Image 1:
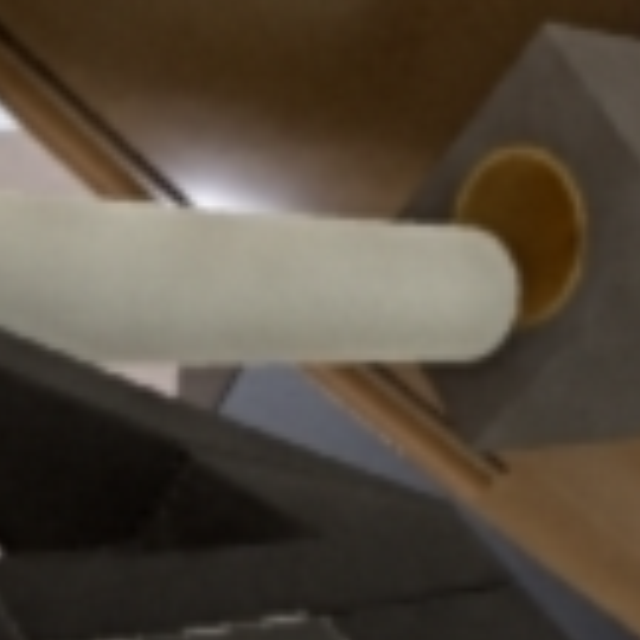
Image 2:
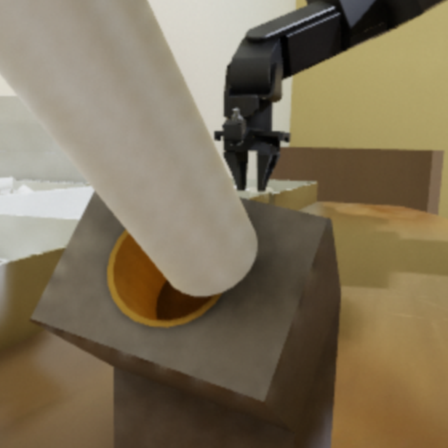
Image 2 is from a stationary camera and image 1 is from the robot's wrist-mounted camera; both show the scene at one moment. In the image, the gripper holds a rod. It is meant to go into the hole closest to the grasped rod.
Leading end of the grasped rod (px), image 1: (464, 293)
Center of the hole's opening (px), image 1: (516, 237)
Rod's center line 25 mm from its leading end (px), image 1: (339, 290)
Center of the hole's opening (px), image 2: (169, 263)
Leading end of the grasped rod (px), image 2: (208, 251)
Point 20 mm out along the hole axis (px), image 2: (127, 213)
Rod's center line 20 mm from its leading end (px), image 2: (165, 181)
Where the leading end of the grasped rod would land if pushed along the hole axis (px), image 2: (215, 262)
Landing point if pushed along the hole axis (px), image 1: (490, 294)

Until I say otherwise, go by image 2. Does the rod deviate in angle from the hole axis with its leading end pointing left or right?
Right

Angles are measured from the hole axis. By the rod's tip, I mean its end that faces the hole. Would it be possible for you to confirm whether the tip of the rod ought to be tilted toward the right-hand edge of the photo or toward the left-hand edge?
It ought to be tilted toward the left-hand edge.

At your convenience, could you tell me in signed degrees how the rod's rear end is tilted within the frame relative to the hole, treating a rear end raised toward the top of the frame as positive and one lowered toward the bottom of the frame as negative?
+6°

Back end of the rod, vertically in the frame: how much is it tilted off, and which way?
6°, up

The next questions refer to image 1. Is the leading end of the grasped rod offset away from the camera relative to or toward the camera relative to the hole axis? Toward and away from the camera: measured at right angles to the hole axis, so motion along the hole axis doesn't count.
Away

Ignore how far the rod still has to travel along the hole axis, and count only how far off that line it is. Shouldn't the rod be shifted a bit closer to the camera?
Yes
